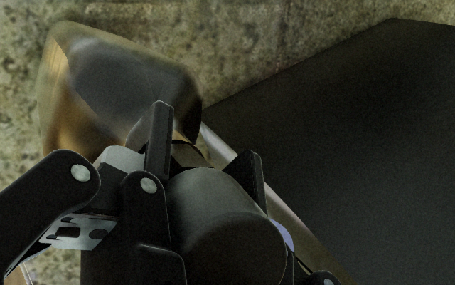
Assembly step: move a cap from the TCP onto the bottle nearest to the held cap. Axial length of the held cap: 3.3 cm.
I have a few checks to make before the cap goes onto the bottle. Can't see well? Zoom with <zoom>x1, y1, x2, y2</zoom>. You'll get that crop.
<zoom>110, 95, 300, 285</zoom>
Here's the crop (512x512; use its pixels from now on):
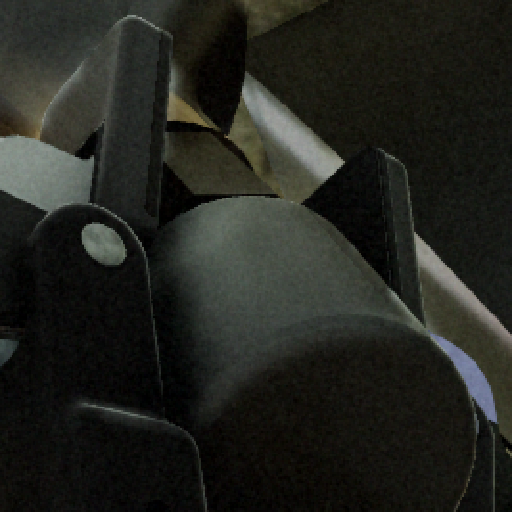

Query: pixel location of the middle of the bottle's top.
(225, 291)

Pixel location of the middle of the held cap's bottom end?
(234, 317)

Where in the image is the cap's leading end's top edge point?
(233, 191)

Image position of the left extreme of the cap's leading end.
(99, 336)

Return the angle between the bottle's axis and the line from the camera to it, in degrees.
29.5

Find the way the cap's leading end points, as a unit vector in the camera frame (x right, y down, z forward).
[-0.32, -0.31, 0.89]

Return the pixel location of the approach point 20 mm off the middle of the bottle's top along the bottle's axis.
(287, 367)

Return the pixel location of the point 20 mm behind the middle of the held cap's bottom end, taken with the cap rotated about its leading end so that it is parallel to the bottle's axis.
(298, 397)

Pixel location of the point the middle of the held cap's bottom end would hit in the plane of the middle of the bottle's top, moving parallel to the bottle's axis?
(229, 310)

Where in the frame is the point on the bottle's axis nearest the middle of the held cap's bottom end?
(230, 298)

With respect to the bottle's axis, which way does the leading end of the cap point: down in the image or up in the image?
up

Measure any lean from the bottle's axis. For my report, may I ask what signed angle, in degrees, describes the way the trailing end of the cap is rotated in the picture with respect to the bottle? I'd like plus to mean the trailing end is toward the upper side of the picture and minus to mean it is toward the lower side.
-2.1°

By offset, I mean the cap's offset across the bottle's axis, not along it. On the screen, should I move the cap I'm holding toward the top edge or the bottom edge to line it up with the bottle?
top

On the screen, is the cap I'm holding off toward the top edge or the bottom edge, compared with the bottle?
bottom

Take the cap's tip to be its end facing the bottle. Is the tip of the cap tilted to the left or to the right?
The tip is tilted to the right.

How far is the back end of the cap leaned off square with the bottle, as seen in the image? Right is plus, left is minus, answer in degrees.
-3.3°
